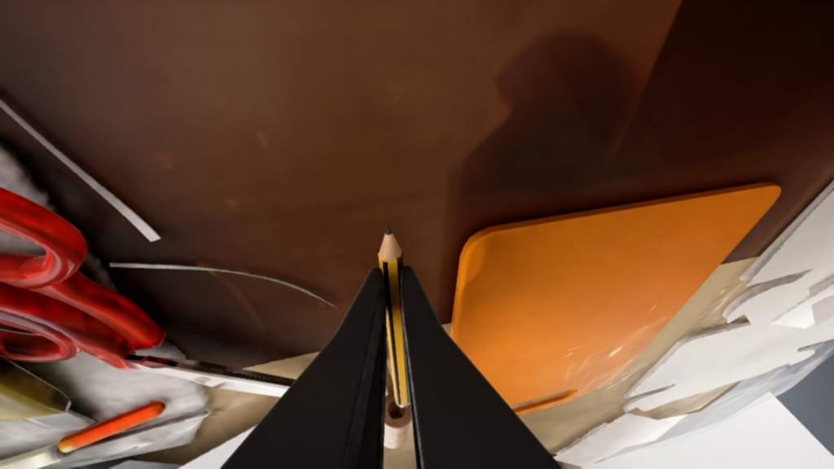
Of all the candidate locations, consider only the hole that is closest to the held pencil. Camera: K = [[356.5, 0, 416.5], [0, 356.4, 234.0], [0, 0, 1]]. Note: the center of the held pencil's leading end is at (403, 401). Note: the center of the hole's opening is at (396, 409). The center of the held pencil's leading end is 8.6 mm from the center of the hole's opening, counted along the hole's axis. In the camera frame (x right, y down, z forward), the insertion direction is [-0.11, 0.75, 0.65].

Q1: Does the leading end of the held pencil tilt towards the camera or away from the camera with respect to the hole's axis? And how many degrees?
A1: towards, 1°
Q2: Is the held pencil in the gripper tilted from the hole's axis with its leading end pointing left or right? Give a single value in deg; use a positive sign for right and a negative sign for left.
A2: 8
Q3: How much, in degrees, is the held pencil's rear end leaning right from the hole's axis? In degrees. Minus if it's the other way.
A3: -8
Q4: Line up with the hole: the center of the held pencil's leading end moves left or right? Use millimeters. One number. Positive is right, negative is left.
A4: -2
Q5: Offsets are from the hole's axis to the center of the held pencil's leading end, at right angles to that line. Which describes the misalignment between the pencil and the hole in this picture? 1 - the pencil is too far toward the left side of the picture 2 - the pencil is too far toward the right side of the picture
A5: 2
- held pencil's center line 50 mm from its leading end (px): (397, 329)
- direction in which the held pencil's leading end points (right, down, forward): [0.02, 0.78, 0.62]
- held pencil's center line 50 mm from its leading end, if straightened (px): (416, 335)
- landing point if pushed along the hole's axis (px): (401, 410)
